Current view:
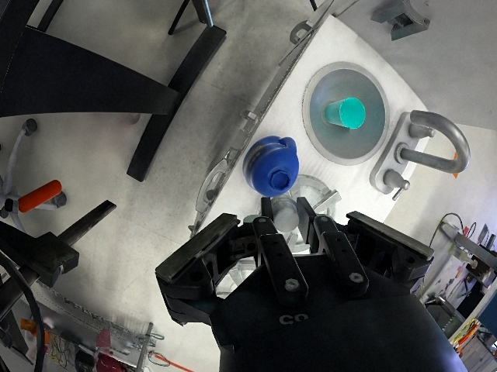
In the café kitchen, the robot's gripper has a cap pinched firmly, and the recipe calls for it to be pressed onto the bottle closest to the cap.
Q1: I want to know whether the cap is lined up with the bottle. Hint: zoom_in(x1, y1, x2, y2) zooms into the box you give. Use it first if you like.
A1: zoom_in(220, 160, 320, 260)
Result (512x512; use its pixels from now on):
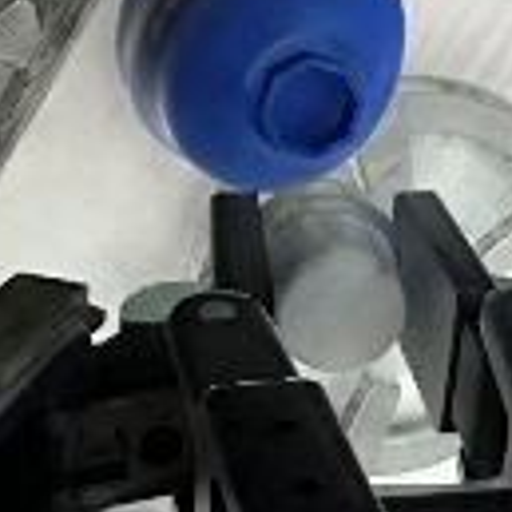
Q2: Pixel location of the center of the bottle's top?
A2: (314, 110)
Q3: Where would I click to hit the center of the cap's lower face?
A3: (318, 248)
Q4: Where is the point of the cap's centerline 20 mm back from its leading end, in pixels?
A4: (339, 305)
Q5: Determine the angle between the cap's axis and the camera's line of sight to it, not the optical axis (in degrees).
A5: 26°
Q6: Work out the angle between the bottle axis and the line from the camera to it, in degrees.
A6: 21°
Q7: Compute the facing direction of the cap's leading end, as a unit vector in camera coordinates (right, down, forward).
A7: [-0.01, -0.32, 0.95]
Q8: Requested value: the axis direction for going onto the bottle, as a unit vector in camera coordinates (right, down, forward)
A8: [-0.09, -0.29, 0.95]
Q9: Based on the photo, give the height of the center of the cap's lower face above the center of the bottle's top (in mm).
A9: 31.3 mm
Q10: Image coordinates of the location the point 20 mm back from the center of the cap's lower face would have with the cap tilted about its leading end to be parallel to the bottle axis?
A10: (351, 302)
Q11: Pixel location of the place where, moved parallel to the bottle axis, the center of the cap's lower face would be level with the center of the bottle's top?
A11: (278, 183)
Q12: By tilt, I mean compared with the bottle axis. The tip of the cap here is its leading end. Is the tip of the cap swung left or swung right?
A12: It's swung right.
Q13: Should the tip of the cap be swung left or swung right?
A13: It should be swung left.
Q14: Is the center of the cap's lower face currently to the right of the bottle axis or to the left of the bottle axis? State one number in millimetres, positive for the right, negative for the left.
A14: -6.2
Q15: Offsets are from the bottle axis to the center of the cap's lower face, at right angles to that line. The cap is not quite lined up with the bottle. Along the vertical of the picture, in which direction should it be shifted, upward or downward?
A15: Upward
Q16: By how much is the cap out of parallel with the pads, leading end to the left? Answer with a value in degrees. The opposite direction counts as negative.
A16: 1
